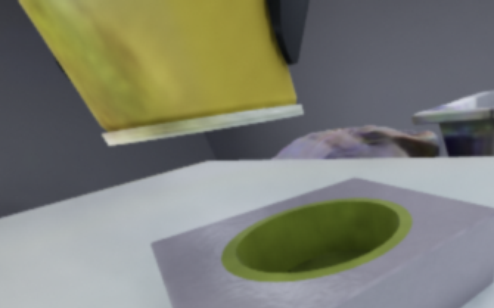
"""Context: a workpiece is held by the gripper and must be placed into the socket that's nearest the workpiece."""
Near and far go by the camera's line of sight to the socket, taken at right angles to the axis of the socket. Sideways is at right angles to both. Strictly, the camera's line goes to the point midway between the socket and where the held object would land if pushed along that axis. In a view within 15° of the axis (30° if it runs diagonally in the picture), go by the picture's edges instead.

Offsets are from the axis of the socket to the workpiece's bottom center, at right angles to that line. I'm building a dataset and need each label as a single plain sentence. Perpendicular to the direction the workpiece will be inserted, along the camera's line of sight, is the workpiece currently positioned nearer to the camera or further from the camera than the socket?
It is positioned further from the camera.
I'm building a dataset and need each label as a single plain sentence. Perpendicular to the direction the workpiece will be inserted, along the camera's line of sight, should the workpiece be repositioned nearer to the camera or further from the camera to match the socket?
It should be repositioned nearer to the camera.
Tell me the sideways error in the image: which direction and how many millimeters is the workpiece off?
Left, 14.3 mm
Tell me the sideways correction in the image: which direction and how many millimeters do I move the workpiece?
Right, 14.3 mm
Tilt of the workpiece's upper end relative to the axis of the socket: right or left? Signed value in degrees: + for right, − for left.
-0.7
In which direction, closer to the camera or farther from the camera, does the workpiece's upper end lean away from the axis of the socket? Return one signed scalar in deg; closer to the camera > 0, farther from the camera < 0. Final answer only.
-1.4
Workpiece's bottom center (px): (217, 128)
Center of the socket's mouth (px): (320, 229)
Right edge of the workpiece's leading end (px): (303, 113)
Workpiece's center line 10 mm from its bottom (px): (190, 68)
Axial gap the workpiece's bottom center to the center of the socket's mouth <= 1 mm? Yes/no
No
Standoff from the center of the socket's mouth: 24.5 mm
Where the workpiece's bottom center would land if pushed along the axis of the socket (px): (262, 233)
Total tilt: 1.5 degrees
